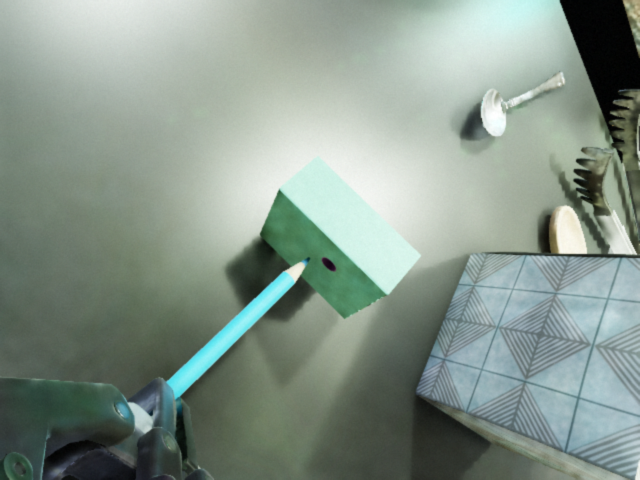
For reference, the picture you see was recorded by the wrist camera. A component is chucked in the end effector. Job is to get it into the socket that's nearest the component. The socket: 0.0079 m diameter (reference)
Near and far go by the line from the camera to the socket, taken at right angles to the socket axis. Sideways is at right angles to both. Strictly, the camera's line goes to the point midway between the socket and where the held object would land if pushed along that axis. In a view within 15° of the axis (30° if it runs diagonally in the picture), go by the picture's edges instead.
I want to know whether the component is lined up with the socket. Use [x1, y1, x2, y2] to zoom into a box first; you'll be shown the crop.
[260, 200, 370, 310]
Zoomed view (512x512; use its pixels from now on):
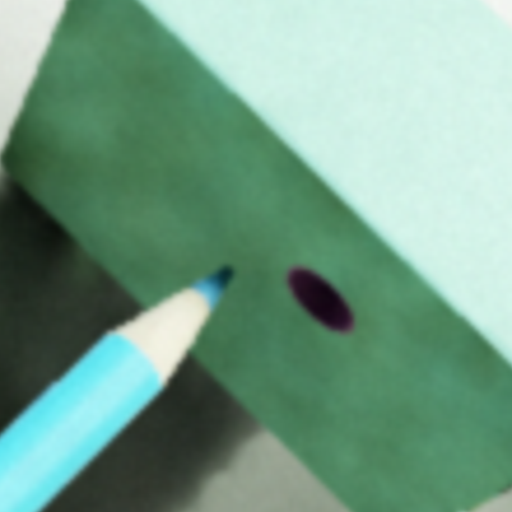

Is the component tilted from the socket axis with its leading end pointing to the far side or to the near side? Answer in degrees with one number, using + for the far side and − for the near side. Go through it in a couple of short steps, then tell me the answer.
Leading end at [232, 268]
20 mm back along its center line: [93, 401]
If it were straight, that would be at [91, 405]
The difference has a component of 3.6 px to the near side
At about 3.45 px/mm, that's 3.6 / 3.45 = 1.0 mm
Its back end leans asin(1.0 / 20) = 3° that way, so its leading end points to the far side
Final answer: 3
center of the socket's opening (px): [320, 300]
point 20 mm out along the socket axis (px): [183, 439]
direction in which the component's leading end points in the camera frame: [0.63, -0.60, 0.49]
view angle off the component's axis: 63°
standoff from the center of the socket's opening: 3.5 mm
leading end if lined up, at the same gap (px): [297, 323]
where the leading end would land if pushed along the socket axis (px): [255, 245]
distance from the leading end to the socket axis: 8.4 mm
